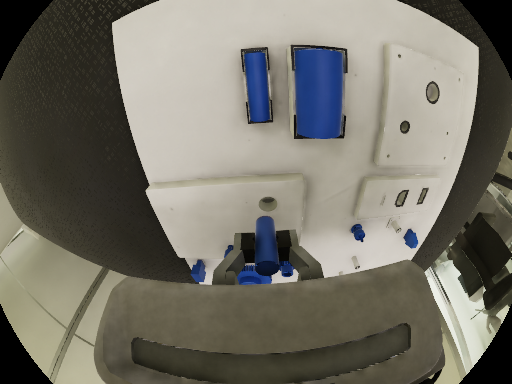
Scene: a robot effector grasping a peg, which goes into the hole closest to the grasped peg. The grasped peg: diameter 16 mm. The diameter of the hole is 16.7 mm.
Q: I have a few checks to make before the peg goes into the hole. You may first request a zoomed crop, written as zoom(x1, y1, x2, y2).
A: zoom(230, 170, 350, 290)
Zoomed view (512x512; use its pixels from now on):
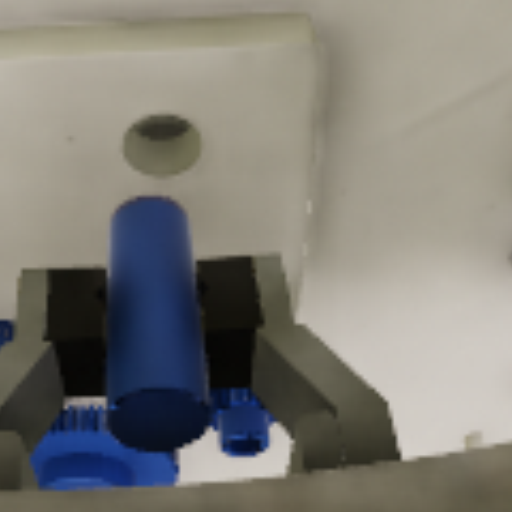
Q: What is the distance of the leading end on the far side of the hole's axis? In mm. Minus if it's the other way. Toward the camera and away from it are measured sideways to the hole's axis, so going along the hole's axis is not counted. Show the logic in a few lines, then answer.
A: Leading end at (149, 226), hole at (162, 147)
Gap along the axis ≈ 19.3 mm
Pushed straight in, it lands at (148, 164)
Its miss has a component of 16.5 px farther from the camera
Scale that way ≈ 3.68 px/mm
Offset = 16.5 / 3.68 = 4.5 mm
Answer: 4.5
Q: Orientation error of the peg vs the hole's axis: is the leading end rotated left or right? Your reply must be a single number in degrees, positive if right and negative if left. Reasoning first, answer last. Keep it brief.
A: Leading end at (149, 226)
30 mm back along its center line: (154, 335)
If it were straight, that would be at (151, 347)
The difference has a component of 3.8 px right
At about 5.97 px/mm, that's 3.8 / 5.97 = 0.6 mm
Its back end leans asin(0.6 / 30) = 1° that way, so its leading end points left
Answer: -1
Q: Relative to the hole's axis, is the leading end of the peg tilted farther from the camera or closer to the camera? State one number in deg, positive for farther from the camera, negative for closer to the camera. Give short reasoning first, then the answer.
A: Leading end at (149, 226)
30 mm back along its center line: (154, 335)
If it were straight, that would be at (151, 347)
The difference has a component of 11.3 px closer to the camera
At about 3.65 px/mm, that's 11.3 / 3.65 = 3.1 mm
Its back end leans asin(3.1 / 30) = 6° that way, so its leading end points farther from the camera
Answer: 6
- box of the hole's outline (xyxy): [122, 115, 202, 177]
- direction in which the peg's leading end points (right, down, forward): [0.01, -0.47, 0.88]
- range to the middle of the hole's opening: 17.3 cm
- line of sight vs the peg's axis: 38 degrees
